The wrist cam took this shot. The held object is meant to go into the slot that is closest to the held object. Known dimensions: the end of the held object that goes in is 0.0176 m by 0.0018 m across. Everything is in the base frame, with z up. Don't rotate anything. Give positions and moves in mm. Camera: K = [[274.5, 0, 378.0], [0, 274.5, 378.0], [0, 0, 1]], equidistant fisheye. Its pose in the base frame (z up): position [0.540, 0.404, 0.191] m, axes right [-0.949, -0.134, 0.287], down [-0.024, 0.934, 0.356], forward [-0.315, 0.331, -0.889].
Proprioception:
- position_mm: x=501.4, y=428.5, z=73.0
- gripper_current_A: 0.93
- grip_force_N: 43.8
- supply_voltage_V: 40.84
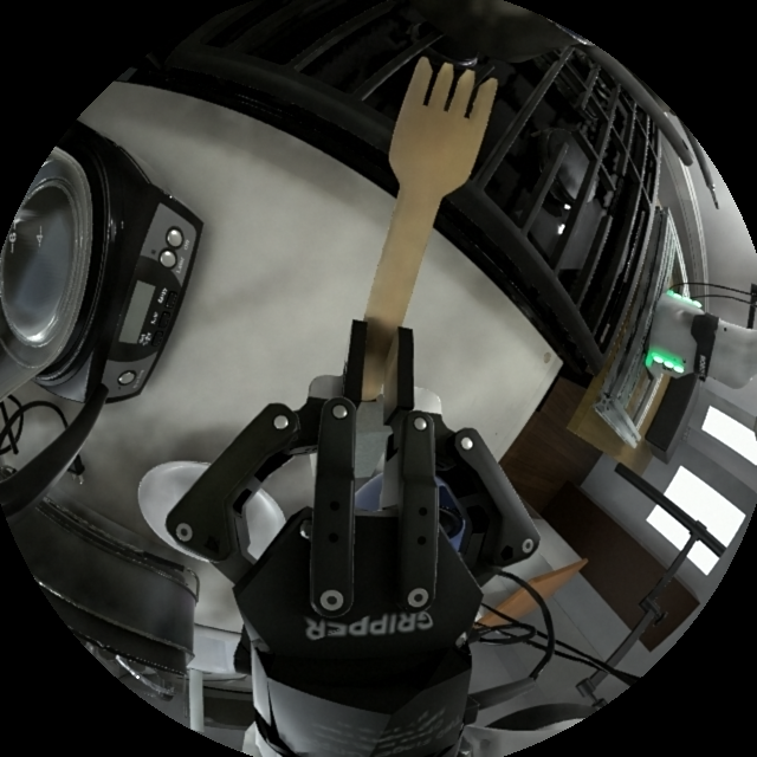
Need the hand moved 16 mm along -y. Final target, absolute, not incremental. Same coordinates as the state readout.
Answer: x=501.4, y=412.5, z=73.0
